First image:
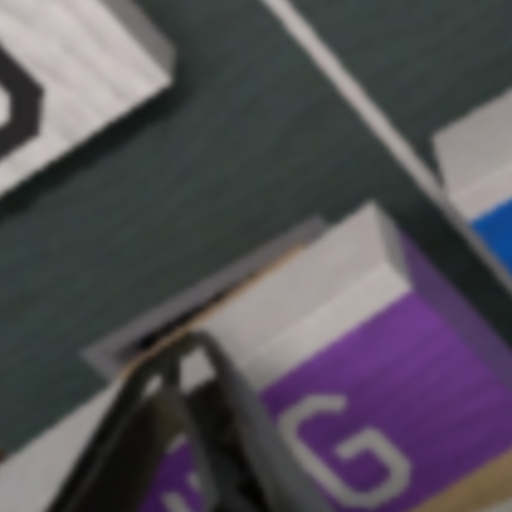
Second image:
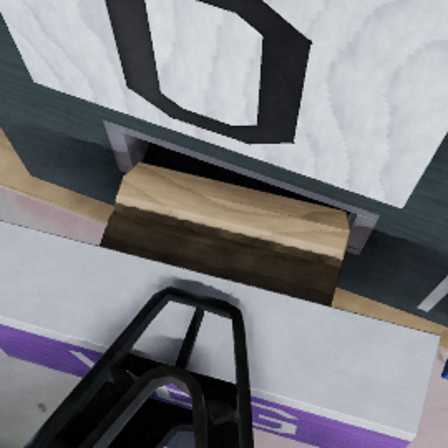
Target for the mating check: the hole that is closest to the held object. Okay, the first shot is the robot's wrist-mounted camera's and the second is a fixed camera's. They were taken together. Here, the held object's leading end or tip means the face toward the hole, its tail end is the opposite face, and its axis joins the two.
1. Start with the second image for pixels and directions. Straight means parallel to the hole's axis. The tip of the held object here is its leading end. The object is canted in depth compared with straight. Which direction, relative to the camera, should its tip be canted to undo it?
Toward the camera

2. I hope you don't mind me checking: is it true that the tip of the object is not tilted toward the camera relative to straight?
Yes

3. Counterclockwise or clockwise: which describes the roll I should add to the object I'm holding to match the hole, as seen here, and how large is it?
Clockwise, 3°.

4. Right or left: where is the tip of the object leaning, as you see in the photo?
left

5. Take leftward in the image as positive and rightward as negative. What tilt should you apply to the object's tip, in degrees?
-4°

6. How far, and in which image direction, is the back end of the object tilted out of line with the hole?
4° to the right

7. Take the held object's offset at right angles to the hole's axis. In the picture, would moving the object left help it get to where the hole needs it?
Yes

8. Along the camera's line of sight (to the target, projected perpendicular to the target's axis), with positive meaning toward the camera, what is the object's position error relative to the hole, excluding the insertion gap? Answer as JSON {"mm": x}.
{"mm": 3.0}

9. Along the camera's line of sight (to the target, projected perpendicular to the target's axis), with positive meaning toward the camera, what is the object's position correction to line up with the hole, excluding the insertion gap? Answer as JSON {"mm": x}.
{"mm": -3.0}
